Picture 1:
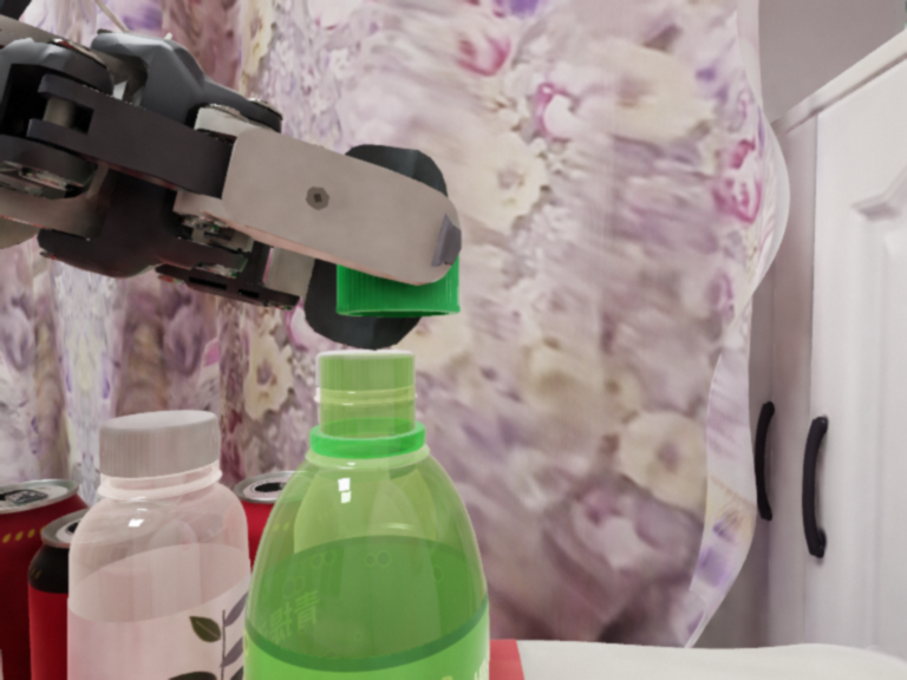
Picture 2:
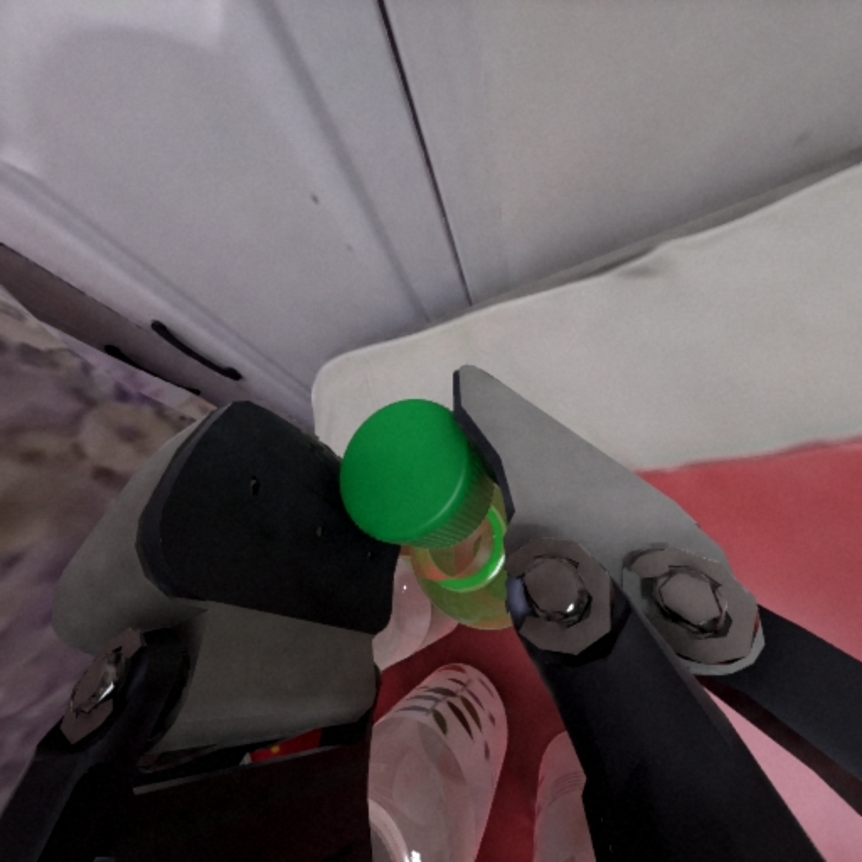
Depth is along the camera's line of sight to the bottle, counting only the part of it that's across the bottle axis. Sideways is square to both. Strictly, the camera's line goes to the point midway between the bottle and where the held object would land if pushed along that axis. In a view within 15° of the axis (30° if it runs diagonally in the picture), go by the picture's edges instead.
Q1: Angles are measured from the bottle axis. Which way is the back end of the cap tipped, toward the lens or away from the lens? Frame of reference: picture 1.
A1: Away from the lens

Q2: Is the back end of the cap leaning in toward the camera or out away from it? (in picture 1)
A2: away

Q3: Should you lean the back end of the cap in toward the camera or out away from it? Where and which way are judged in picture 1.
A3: toward

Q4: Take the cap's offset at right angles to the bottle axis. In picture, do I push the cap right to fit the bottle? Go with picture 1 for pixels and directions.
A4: No

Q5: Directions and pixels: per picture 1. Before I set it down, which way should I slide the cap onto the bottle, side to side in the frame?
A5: Left

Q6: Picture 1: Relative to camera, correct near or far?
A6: Far

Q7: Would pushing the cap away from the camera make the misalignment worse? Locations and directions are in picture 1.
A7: No

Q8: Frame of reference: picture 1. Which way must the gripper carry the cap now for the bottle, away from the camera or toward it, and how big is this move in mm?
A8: Away from the camera, 6 mm.
